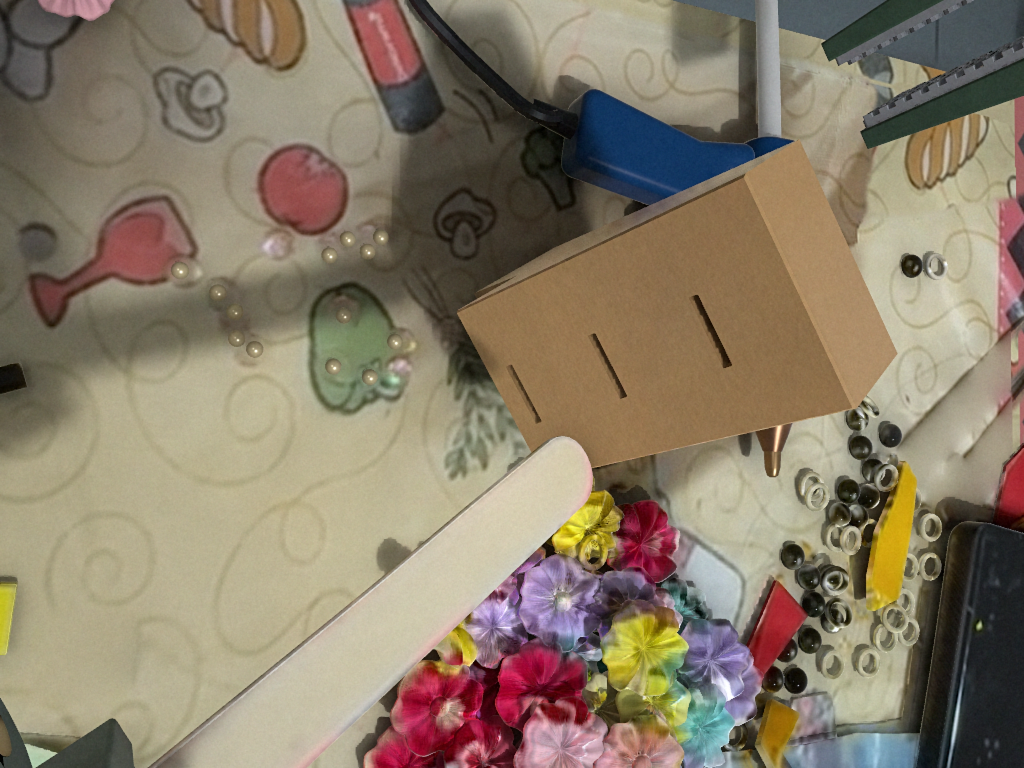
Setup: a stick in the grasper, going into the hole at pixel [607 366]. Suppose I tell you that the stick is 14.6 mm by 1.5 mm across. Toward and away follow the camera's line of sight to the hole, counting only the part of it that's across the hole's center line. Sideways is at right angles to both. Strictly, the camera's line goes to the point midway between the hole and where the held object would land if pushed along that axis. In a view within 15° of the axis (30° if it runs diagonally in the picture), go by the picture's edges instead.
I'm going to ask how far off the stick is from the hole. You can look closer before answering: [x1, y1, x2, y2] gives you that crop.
[390, 230, 820, 660]
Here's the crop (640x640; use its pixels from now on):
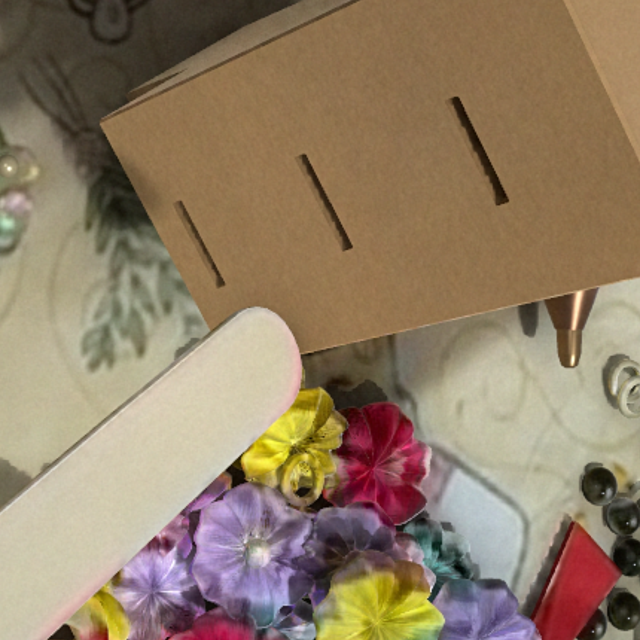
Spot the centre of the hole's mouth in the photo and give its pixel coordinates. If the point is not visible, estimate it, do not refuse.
[324, 202]
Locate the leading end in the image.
[289, 336]
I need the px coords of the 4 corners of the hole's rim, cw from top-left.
[294, 157], [305, 153], [353, 248], [342, 251]
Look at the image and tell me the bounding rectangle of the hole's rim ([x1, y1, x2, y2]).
[294, 153, 353, 251]
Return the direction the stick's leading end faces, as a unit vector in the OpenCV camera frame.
[0.60, -0.42, 0.68]
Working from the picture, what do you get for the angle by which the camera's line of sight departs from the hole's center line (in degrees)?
42°
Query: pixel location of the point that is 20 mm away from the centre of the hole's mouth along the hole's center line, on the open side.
[244, 265]
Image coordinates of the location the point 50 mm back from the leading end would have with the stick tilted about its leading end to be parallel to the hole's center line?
[38, 560]
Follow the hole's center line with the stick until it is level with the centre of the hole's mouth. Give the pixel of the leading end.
[359, 274]
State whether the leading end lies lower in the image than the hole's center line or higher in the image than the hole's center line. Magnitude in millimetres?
Lower, 10.9 mm
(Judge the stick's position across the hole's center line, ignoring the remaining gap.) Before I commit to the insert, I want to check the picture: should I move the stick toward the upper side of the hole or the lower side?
Move it toward the upper side in the picture.
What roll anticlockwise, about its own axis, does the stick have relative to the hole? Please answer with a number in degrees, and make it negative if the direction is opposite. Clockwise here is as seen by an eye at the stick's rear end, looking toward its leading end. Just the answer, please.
-1
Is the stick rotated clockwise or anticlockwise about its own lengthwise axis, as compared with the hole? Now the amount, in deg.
Clockwise, 1°
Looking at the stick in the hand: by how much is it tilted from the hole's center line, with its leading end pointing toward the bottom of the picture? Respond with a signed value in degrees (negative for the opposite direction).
0
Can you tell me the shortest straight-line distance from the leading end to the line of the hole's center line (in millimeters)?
11.6 mm
